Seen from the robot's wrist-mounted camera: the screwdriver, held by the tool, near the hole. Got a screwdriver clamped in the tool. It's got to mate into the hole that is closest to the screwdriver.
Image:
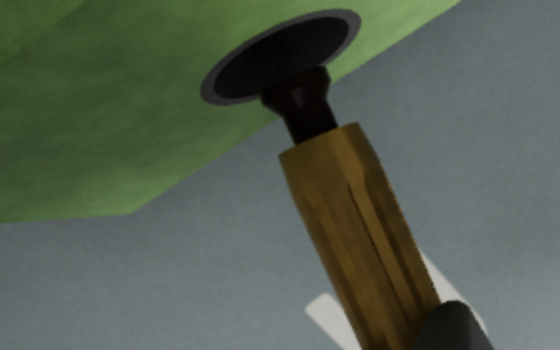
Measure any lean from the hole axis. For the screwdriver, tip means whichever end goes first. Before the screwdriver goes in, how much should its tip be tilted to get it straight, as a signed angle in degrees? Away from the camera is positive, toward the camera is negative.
+9°

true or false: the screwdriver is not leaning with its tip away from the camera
true

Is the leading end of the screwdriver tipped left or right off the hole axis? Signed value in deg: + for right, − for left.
4

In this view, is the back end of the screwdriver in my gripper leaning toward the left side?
Yes

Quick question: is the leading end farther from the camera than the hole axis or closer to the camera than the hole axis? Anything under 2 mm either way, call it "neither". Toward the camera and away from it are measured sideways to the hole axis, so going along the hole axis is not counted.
neither
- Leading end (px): (290, 77)
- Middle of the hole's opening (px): (282, 59)
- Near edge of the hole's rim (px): (269, 34)
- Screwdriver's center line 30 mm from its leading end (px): (402, 327)
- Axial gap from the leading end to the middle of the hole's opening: 2 mm
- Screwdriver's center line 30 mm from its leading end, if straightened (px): (422, 322)
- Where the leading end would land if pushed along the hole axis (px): (281, 59)
